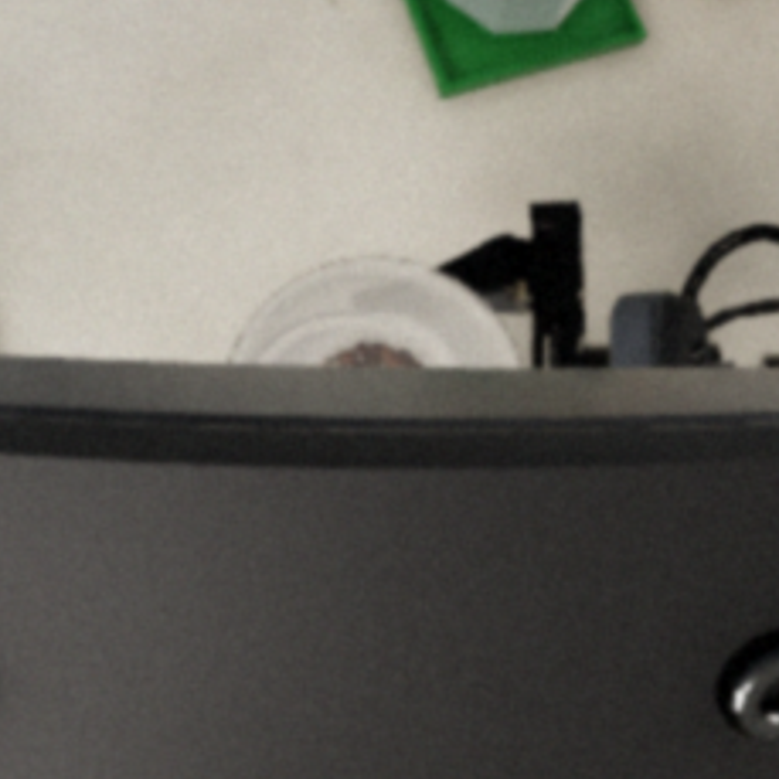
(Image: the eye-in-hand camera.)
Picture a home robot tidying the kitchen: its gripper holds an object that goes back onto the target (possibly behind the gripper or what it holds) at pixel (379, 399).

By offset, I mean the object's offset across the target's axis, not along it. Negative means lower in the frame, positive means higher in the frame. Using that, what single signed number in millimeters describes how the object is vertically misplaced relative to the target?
-5 mm
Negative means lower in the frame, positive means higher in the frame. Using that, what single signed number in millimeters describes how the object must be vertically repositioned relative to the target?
+5 mm
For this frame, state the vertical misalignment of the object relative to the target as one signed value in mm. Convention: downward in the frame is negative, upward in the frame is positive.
-5 mm
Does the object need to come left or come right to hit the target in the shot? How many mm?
Right, 8 mm
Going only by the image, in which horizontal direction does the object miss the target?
Leftward
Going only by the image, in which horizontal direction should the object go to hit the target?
Rightward
